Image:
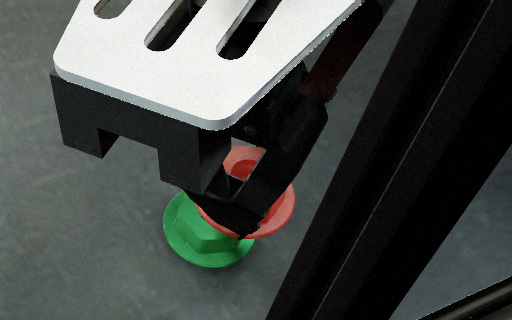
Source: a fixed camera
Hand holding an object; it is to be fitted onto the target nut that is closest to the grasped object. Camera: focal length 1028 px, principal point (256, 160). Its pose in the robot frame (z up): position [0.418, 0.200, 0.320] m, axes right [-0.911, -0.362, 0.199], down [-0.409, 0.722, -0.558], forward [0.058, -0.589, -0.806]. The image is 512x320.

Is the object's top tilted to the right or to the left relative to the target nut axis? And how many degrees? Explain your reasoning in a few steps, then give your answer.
Bottom at (243, 196)
10 mm back along its center line: (248, 179)
If it were straight, that would be at (249, 180)
The difference has a component of 1.5 px to the left
At about 3.04 px/mm, that's 1.5 / 3.04 = 0.5 mm
Its top leans asin(0.5 / 10) = 3° that way, so its bottom points to the right
=> Left, 3 degrees
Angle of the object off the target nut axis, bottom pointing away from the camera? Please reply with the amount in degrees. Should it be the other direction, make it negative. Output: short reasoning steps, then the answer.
If it were straight, the object would be seen about 34° from end-on
It's seen about 35° from end-on
Its top leans 35 - 34 = 1° further from the camera, so its bottom points nearer to the camera
=> -1
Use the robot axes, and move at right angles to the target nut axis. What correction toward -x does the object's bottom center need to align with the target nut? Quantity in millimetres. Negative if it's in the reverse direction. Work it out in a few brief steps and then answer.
Move to the right ≈ -7.9 mm, along [-0.99, -0.12, 0.00]
Move further from the camera ≈ 4.5 mm, along [0.12, -0.99, 0.00]
x: -7.9 × -0.99 + 4.5 × 0.12 = 8.4 mm
=> -8.4
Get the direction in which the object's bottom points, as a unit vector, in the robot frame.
[-0.05, 0.01, -1.00]
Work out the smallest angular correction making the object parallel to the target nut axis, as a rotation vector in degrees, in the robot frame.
[-1, -3, 0]
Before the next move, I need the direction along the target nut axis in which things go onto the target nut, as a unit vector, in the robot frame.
[0.00, 0.00, -1.00]
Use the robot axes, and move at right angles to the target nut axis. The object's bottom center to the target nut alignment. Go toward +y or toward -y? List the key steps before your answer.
Move to the right ≈ -7.9 mm, along [-0.99, -0.12, 0.00]
Move further from the camera ≈ 4.5 mm, along [0.12, -0.99, 0.00]
y: -7.9 × -0.12 + 4.5 × -0.99 = -3.5 mm
=> -y
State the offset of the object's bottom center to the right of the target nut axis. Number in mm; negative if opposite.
7.9
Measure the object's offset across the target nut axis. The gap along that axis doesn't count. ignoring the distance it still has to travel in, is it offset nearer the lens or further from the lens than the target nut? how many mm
nearer the lens, 4.5 mm
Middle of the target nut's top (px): (215, 209)
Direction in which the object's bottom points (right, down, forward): [-0.16, 0.59, 0.79]
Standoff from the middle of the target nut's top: 20.0 mm
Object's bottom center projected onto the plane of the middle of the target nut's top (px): (233, 226)
